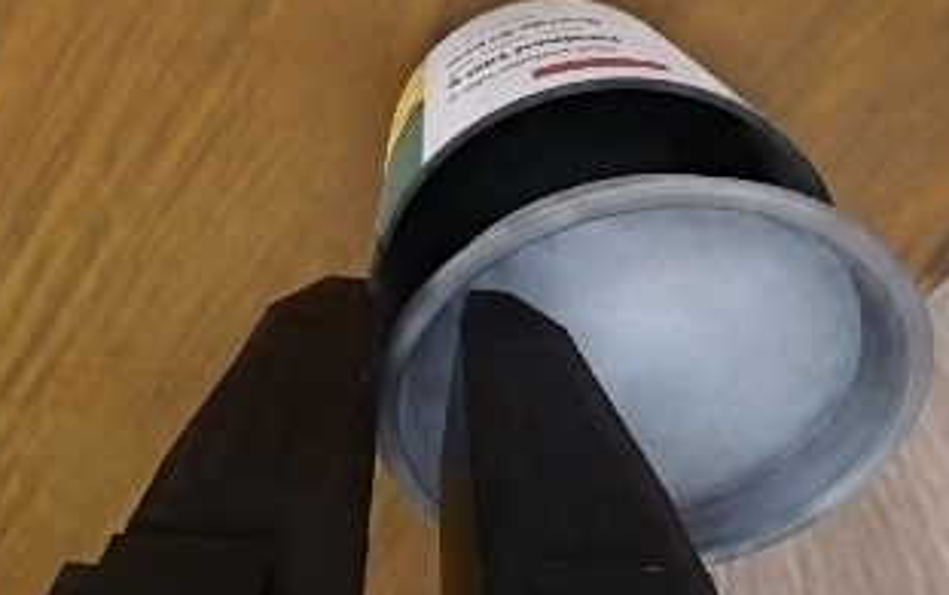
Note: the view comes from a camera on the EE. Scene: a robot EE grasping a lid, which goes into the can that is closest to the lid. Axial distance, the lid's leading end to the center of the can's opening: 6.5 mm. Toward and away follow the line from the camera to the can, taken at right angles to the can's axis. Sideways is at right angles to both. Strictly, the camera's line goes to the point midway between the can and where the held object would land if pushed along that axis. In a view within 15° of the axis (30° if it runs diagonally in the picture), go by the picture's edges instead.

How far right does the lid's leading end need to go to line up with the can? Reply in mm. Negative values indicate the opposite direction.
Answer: -0.4

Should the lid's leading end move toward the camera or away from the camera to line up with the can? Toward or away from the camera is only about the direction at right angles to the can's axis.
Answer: Toward

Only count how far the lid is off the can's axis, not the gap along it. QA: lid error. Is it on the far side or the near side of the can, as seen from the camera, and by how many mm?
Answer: Far side, 5.4 mm

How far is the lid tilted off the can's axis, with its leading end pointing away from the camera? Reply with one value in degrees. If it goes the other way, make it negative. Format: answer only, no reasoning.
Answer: -7

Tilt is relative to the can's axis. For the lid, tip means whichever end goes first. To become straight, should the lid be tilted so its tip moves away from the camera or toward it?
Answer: It should be tilted so its tip moves away from the camera.

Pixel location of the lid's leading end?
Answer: (631, 364)

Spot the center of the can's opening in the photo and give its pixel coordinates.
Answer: (605, 305)

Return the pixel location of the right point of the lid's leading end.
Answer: (862, 296)

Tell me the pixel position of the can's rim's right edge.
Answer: (829, 226)

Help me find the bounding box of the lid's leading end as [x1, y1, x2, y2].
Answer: [406, 172, 862, 508]

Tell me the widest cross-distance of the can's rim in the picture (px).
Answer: 459 px

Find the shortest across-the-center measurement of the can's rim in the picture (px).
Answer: 384 px

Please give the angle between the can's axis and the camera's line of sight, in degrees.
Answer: 36 deg

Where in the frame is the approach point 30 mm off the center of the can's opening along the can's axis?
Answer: (671, 478)

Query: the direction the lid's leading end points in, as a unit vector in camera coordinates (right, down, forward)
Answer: [-0.02, -0.48, 0.88]

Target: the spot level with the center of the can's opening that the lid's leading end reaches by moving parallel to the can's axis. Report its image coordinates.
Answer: (619, 334)

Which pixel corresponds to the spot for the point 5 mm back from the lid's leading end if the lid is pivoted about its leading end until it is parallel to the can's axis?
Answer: (641, 390)
